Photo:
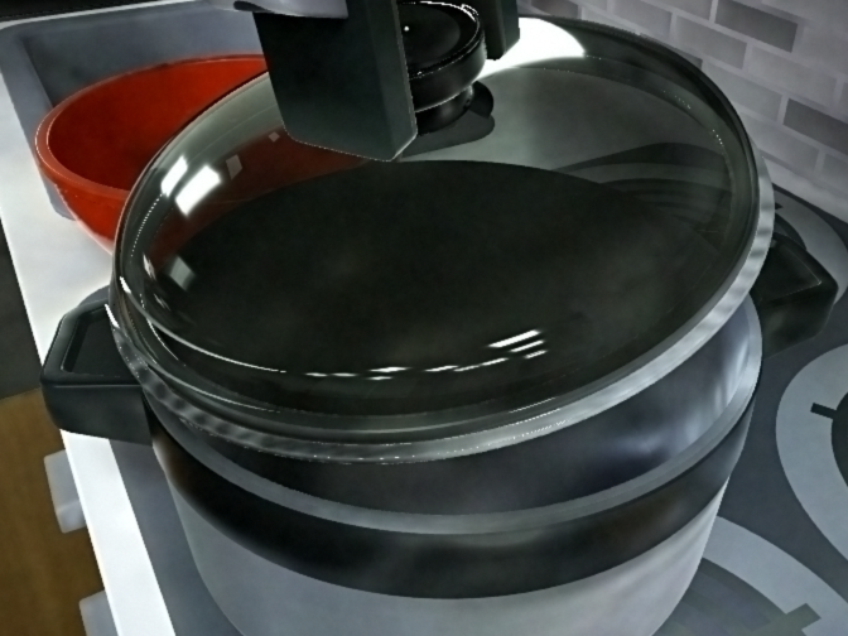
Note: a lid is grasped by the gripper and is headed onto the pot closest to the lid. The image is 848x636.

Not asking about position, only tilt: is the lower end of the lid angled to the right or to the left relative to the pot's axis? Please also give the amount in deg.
right, 10 degrees
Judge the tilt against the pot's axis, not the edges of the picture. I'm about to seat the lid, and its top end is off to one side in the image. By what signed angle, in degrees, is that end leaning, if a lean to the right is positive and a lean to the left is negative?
-10°
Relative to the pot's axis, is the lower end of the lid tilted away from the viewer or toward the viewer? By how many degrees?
away, 6 degrees
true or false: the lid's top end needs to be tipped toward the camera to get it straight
false
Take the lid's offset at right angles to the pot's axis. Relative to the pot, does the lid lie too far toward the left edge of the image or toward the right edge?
It lies too far toward the left edge.
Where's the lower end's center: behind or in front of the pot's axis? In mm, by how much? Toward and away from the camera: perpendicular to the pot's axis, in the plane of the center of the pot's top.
in front, 0.3 mm
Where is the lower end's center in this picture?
x=431, y=211
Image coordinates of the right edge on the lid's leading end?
x=759, y=164
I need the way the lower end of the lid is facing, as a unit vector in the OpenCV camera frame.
[0.17, 0.76, 0.63]
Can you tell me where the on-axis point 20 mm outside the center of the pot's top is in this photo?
x=438, y=205
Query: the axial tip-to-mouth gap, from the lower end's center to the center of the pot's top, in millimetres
18.9 mm
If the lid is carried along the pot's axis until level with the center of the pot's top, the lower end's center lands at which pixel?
x=432, y=294
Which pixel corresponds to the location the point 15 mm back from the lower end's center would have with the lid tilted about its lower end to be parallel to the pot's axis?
x=431, y=138
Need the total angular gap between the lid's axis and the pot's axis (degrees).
12 degrees
